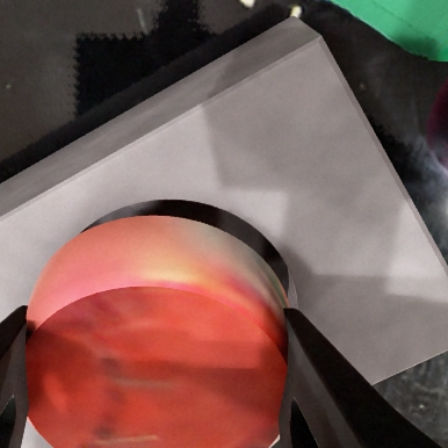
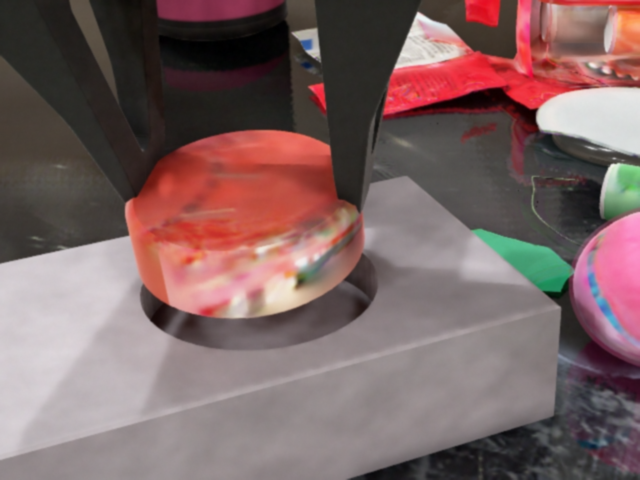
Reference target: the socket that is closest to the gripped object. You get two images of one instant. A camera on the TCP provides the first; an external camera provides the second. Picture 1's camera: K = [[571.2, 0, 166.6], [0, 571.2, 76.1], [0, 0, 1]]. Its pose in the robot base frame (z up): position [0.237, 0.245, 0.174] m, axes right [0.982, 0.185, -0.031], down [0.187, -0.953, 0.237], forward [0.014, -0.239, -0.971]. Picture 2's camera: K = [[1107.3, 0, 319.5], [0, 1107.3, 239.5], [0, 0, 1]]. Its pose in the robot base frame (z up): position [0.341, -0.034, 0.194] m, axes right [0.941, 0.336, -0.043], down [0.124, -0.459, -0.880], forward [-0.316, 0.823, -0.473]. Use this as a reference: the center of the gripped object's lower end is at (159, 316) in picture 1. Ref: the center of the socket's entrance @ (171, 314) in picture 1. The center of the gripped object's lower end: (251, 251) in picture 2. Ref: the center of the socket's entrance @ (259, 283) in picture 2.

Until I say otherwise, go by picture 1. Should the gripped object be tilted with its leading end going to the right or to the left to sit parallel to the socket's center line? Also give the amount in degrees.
0.9° left
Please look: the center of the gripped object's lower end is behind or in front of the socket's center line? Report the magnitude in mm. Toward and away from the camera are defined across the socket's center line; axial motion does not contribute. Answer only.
3.9 mm in front
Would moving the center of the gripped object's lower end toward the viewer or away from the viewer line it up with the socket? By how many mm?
3.9 mm away
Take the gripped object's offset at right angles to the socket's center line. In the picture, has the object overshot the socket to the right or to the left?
It has overshot to the left.
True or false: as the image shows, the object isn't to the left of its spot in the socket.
False
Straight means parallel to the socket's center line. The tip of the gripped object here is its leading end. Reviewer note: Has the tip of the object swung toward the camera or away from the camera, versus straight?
The tip has swung 8.0° toward the camera.
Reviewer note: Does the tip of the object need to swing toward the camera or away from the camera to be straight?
The tip needs to swing 8.0° away from the camera.
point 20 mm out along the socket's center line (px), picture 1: (169, 384)
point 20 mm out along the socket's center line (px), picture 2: (253, 205)
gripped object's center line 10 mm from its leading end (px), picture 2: (246, 215)
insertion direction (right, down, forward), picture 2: [0.04, 0.88, 0.47]
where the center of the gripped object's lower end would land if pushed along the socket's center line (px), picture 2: (253, 274)
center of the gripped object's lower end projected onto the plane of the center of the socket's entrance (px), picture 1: (161, 298)
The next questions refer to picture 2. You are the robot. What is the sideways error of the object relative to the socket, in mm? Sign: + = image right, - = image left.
-1.2 mm
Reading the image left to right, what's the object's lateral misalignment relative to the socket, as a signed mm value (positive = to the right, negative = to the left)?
-1.2 mm
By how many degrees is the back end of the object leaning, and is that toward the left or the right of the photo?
3.2°, toward the left.
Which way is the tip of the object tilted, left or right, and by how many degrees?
Right, 3.2 degrees
